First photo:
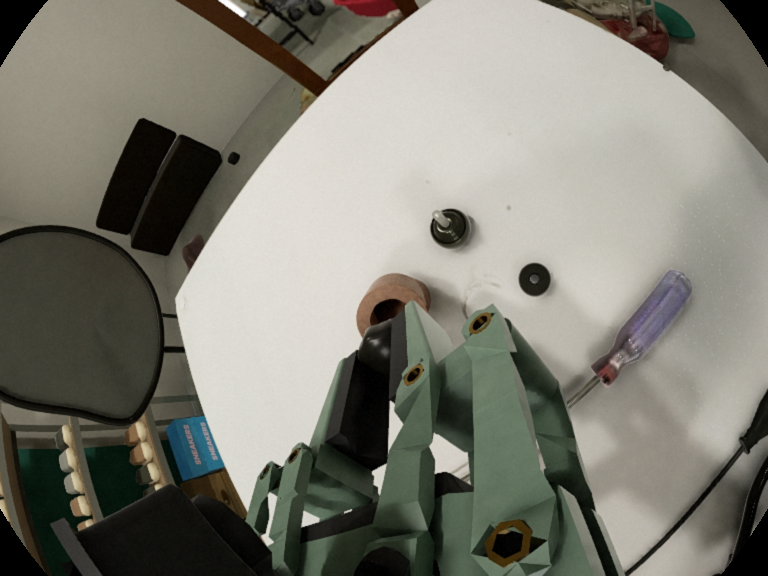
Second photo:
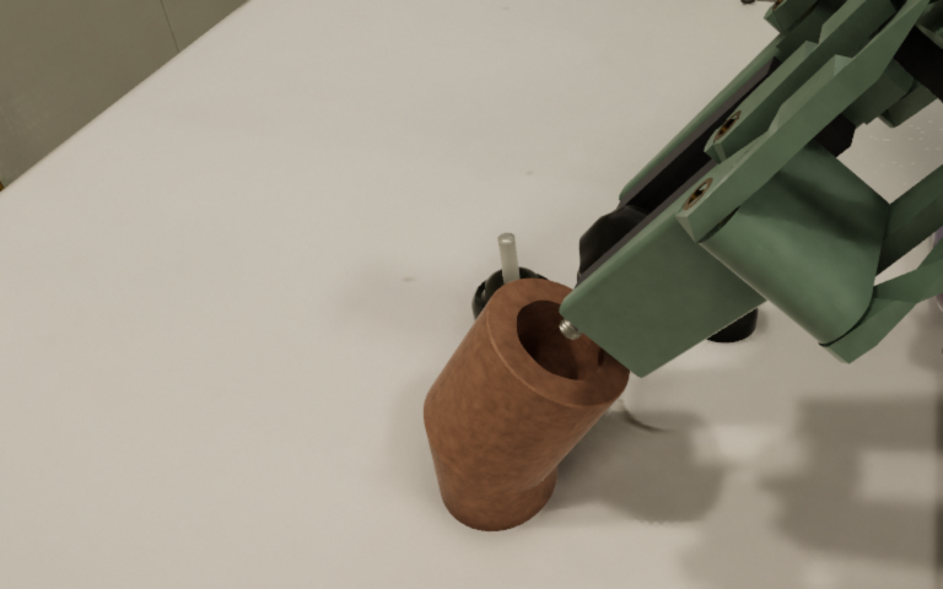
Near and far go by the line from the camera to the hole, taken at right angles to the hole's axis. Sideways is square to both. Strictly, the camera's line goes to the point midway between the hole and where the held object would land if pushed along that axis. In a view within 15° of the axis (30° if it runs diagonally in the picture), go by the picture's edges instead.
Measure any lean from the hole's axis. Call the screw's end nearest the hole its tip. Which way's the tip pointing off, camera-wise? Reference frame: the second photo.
Away from the camera.
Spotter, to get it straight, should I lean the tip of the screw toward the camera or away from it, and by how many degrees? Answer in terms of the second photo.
Toward the camera, 4.7°
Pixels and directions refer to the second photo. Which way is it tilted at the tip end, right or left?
left
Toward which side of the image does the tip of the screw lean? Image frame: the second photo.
Left
